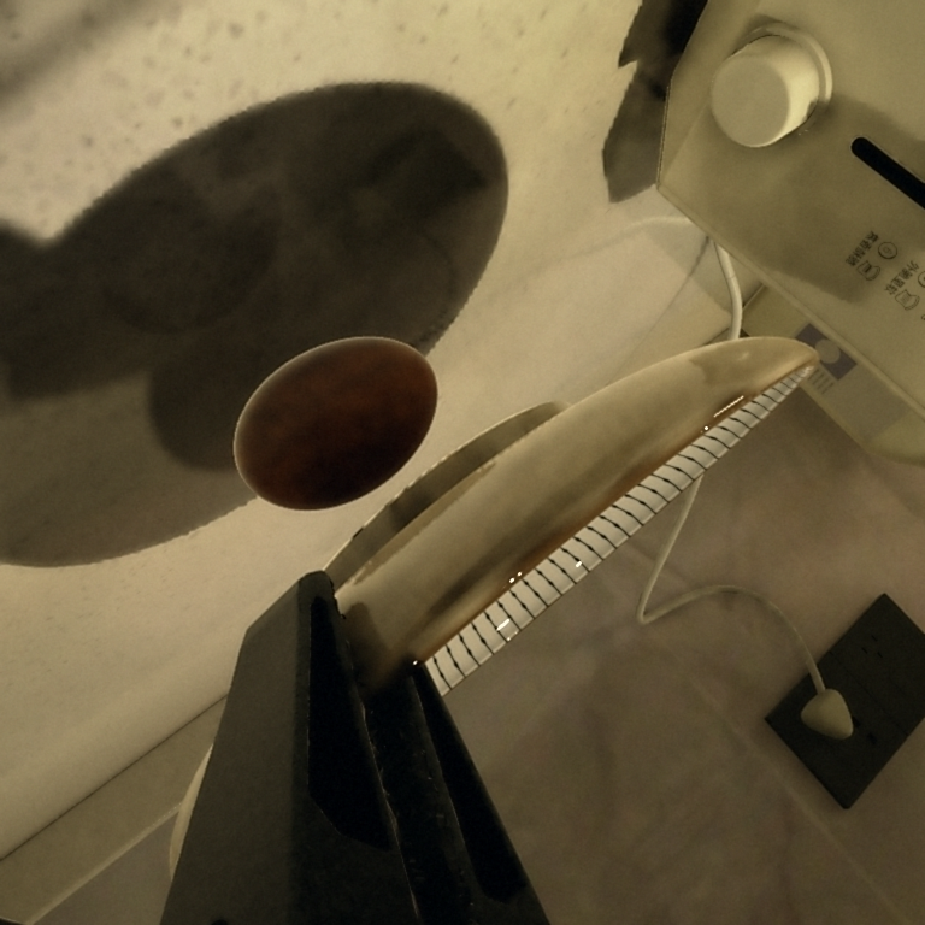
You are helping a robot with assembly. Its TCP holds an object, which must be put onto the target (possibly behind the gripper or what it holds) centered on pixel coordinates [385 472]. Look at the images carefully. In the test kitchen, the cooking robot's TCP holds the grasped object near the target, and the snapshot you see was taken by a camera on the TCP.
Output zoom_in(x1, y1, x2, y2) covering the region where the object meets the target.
zoom_in(200, 230, 700, 730)
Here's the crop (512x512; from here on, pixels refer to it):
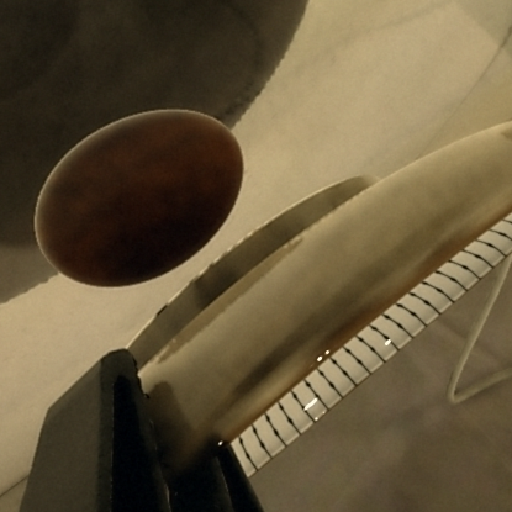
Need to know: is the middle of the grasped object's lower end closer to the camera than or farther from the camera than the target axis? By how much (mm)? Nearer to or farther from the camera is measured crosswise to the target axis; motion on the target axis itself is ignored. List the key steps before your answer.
Leading end at [241, 294], target at [190, 248]
Gap along the axis ≈ 21.8 mm
Pushed straight on, it lands at [186, 227]
Its miss has a component of 18.6 px closer to the camera
Scale that way ≈ 1.11 px/mm
Offset = 18.6 / 1.11 = 16.8 mm
=> Closer, 16.8 mm
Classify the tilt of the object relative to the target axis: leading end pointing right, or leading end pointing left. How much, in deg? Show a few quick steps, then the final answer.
Leading end at [241, 294]
30 mm back along its center line: [322, 391]
If it were straight, that would be at [322, 391]
The difference has a component of 0.1 px left
At about 4.31 px/mm, that's 0.1 / 4.31 = 0.0 mm
Its rear end leans asin(0.0 / 30) = 0° that way
=> 0°
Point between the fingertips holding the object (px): [125, 407]
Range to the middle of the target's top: 23.1 cm
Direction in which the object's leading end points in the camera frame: [-0.63, -0.74, 0.22]
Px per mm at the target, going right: 3.8
